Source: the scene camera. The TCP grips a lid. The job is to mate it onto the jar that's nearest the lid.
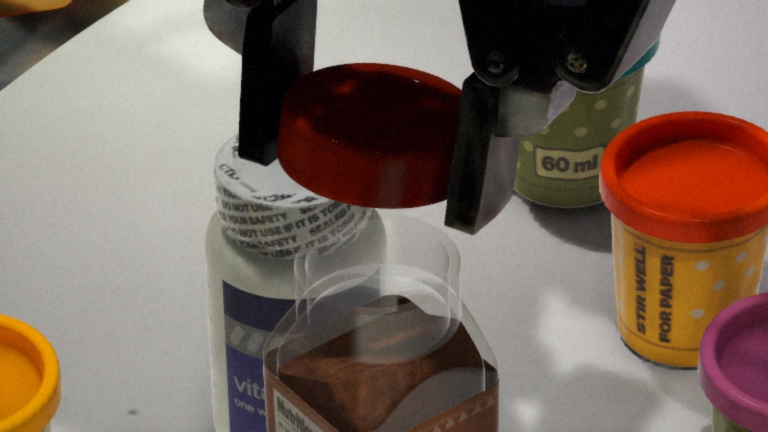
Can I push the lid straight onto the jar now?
Not yet. Tilt the lid's back end 7° left and 7° closer to the camera, pivoting on its bottom. Then push it straight on.

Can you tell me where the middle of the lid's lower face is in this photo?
(376, 160)

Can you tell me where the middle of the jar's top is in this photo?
(377, 261)

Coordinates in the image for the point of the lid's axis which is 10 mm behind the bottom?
(380, 121)

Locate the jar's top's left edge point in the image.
(293, 264)

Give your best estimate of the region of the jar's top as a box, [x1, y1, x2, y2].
[294, 212, 460, 313]

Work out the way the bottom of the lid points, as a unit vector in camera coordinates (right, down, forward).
[-0.09, 0.87, 0.49]

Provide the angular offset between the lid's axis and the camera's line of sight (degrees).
62°

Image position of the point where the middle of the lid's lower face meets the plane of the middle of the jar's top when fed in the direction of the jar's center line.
(379, 262)
